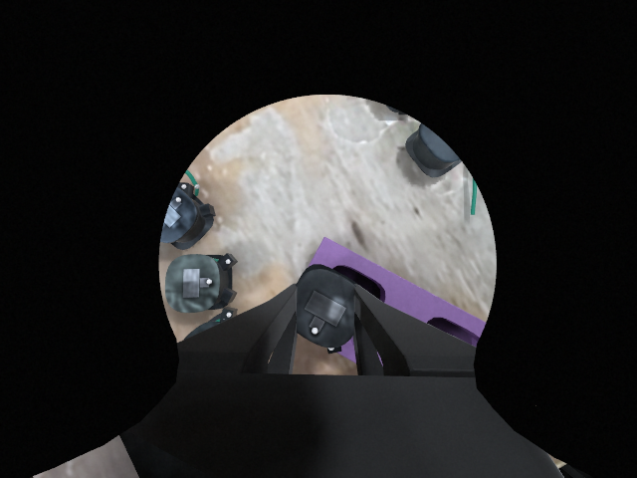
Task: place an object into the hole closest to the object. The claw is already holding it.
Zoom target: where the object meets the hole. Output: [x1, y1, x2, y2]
[240, 180, 450, 390]
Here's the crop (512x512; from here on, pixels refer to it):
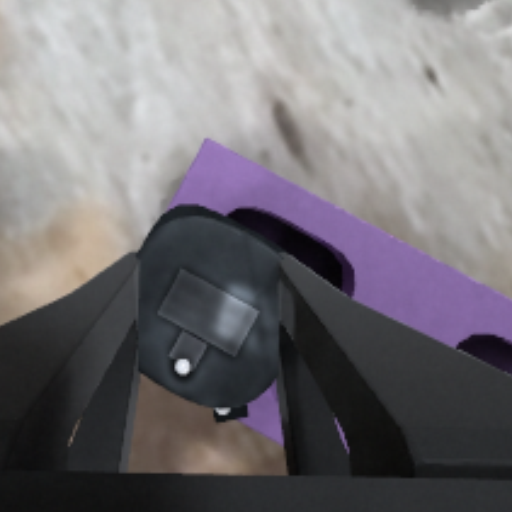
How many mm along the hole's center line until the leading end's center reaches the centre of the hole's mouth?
Hard to tell from nearly end-on: probably 8 to 25 mm. A side view would settle it.
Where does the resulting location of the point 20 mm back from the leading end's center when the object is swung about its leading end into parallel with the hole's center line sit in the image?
(203, 315)
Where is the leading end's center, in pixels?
(204, 302)
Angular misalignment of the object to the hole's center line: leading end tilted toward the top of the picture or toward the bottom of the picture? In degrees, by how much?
Up, 2°
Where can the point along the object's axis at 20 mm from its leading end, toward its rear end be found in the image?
(203, 319)
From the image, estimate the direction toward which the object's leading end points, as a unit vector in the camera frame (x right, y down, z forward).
[0.03, 0.10, 1.00]
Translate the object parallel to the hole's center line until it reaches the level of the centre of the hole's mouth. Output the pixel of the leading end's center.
(204, 296)
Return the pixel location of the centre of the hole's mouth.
(264, 299)
